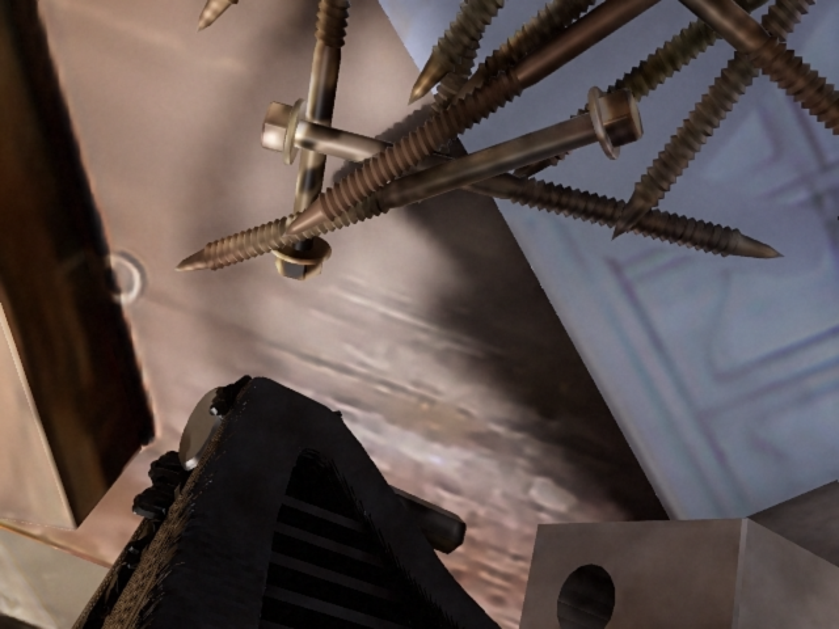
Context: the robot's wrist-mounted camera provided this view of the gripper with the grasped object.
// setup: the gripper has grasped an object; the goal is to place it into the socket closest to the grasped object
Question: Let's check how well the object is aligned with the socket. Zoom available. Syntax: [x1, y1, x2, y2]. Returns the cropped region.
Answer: [400, 319, 710, 629]
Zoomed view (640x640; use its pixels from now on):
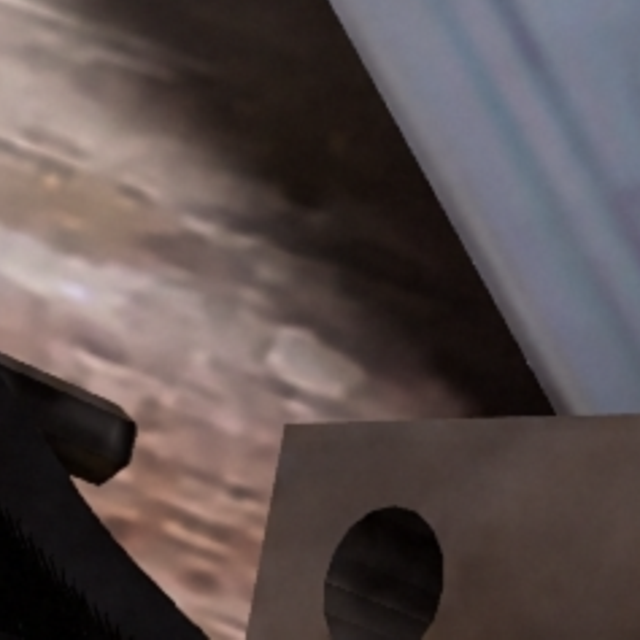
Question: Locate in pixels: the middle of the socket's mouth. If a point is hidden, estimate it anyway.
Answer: [381, 584]
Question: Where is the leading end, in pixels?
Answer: [116, 448]
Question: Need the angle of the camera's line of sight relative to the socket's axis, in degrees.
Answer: 44°
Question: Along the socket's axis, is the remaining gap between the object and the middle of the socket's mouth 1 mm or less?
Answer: No
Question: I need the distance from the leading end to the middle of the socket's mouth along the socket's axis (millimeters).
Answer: 30.2 mm
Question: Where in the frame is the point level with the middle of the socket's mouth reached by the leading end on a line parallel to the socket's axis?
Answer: [376, 557]
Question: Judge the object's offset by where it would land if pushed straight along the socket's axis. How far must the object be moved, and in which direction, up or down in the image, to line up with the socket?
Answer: 2.0 mm down
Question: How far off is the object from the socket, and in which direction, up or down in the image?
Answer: 2.0 mm up
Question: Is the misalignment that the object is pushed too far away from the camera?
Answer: Yes
